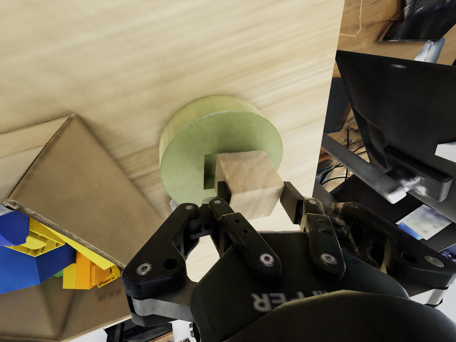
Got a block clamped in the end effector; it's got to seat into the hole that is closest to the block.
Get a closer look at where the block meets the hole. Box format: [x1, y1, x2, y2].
[170, 110, 290, 230]
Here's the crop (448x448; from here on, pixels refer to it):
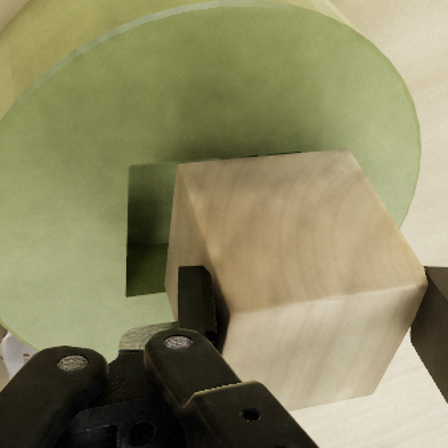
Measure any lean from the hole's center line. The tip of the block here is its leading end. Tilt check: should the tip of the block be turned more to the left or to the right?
left
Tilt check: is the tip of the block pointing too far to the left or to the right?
right
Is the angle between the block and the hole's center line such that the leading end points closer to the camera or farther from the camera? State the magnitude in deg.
5.3° closer
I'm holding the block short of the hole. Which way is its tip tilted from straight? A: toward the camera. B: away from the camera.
A
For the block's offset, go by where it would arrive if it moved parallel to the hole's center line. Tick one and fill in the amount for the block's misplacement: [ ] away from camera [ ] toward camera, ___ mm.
Toward camera, 1 mm
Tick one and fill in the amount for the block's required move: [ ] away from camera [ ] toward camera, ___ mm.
Away from camera, 1 mm
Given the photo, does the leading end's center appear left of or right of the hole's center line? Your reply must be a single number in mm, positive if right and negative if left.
+13
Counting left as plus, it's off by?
-13 mm
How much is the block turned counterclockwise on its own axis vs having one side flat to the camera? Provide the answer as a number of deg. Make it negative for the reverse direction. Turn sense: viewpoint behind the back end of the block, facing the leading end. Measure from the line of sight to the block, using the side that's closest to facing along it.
-25.0
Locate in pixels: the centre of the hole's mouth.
x=209, y=227
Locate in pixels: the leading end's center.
x=251, y=219
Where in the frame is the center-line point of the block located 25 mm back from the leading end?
x=279, y=282
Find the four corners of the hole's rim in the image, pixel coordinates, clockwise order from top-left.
x=128, y=165, x=301, y=151, x=274, y=277, x=125, y=297
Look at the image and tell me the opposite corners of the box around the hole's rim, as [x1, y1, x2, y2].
[125, 151, 301, 297]
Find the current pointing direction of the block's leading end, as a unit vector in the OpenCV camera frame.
[-0.27, -0.71, 0.65]
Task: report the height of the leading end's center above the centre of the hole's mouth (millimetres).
6
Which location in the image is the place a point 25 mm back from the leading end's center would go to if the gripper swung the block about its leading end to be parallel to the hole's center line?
x=280, y=276
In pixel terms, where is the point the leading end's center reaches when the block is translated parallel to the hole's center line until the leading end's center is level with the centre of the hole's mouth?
x=245, y=207
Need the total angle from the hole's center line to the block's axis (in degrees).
5.9
